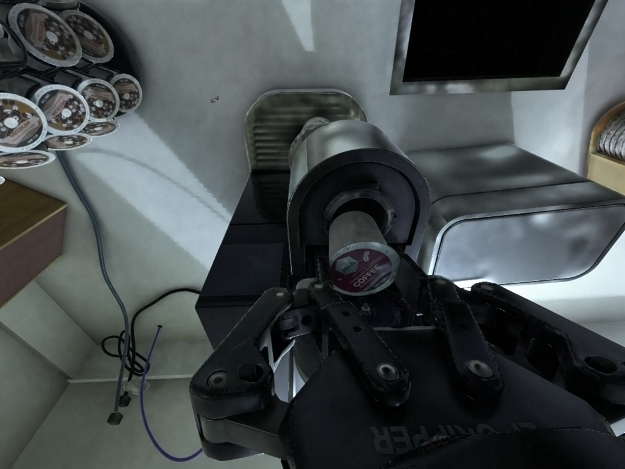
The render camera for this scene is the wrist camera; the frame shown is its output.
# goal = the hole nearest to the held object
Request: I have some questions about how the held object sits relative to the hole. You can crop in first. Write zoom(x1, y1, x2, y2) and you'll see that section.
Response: zoom(270, 180, 410, 320)
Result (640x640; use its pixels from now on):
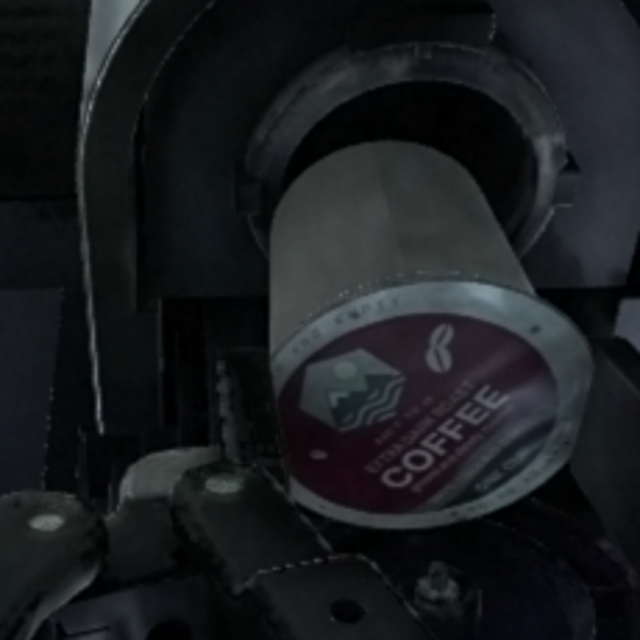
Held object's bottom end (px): (377, 230)
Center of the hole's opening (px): (408, 196)
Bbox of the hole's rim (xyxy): [281, 80, 537, 295]
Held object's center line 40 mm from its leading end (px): (416, 393)
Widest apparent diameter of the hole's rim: 263 px
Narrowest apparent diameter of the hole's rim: 210 px
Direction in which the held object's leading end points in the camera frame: [-0.02, -0.61, 0.79]
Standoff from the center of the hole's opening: 8 mm
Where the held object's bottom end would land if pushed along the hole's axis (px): (370, 205)
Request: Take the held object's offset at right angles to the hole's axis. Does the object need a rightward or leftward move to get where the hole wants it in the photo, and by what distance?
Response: Rightward, 7 mm
